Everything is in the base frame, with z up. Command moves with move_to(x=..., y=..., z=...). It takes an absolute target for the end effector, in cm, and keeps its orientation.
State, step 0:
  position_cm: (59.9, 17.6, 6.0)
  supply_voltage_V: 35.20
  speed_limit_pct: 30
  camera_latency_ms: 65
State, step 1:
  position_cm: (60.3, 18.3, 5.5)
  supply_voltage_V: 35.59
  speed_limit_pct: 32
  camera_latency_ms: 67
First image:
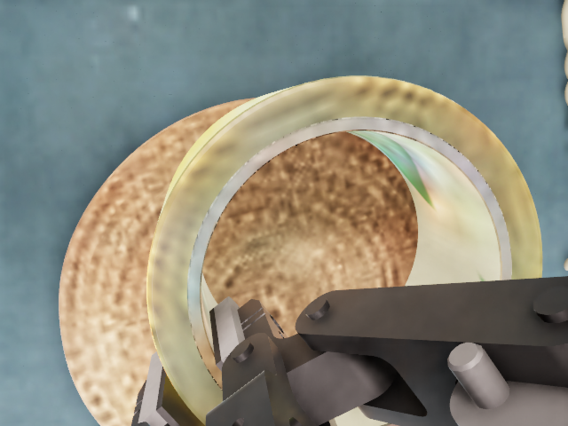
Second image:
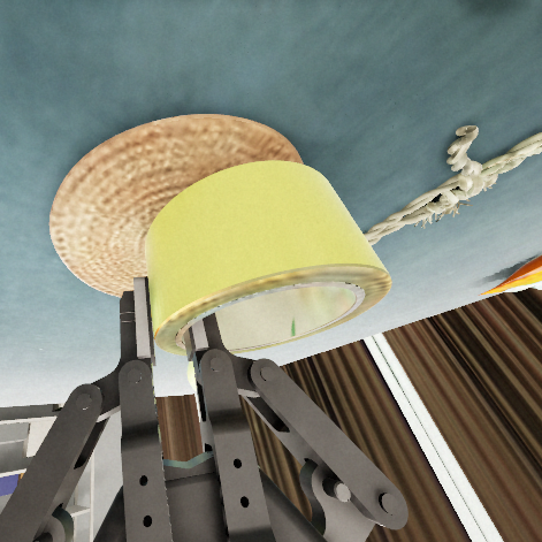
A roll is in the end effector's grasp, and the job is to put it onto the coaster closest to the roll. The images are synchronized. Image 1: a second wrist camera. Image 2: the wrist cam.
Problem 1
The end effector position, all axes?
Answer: (60.3, 18.3, 5.5)

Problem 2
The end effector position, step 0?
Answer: (59.9, 17.6, 6.0)
